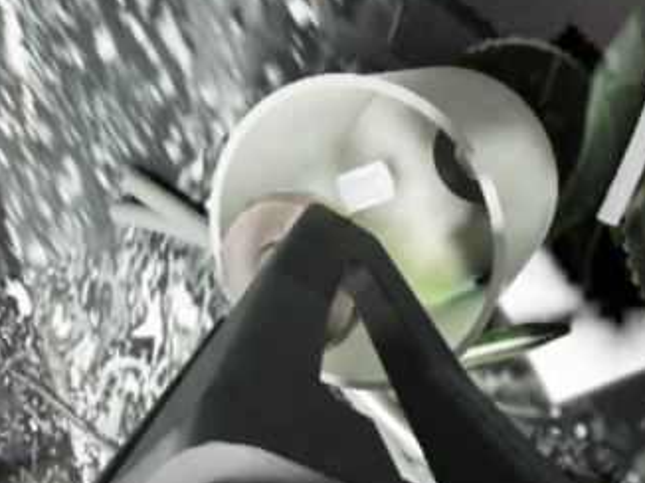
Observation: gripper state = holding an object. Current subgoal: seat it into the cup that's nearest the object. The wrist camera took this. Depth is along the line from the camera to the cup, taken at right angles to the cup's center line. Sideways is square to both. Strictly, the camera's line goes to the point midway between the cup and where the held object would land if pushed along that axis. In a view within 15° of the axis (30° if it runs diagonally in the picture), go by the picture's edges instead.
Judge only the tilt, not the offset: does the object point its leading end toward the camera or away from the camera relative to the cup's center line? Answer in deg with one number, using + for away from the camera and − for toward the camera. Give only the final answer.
-1
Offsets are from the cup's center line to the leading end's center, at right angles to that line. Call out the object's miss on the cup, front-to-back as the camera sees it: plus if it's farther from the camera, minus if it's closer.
+8.6 mm
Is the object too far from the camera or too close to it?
Too far from the camera, by 8.6 mm.
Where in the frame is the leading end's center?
(300, 270)
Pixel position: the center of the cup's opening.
(346, 241)
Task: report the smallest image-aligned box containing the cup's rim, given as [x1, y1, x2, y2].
[218, 86, 494, 381]
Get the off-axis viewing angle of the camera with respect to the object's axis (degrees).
34 degrees
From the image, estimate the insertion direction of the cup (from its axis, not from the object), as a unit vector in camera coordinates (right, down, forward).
[0.44, -0.33, 0.83]
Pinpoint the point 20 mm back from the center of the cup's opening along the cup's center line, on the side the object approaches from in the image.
(295, 271)
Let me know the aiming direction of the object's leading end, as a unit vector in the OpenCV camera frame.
[0.47, -0.31, 0.83]
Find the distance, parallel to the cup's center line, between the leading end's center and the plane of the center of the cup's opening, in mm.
5.1 mm
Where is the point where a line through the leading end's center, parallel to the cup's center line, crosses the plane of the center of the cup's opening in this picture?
(313, 262)
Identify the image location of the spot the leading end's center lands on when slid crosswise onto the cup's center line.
(334, 248)
